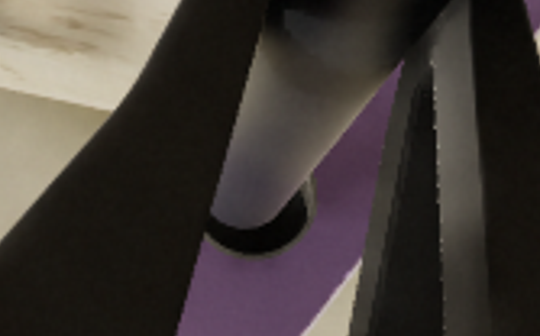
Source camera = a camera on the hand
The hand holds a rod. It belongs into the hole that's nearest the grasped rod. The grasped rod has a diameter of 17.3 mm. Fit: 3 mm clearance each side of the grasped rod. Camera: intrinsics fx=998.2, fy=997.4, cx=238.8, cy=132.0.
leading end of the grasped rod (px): (243, 183)
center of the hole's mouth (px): (253, 195)
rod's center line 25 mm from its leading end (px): (260, 152)
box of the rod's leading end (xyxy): [198, 139, 288, 228]
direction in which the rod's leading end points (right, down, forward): [-0.11, 0.26, 0.96]
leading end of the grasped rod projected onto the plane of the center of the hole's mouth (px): (243, 191)
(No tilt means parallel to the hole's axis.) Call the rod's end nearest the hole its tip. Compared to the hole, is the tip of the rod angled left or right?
Left.
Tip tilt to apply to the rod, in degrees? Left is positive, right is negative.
-7°
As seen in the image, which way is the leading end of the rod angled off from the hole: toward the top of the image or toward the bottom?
top
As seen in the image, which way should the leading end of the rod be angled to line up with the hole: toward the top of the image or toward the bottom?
bottom
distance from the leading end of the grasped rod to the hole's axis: 0.0020 m
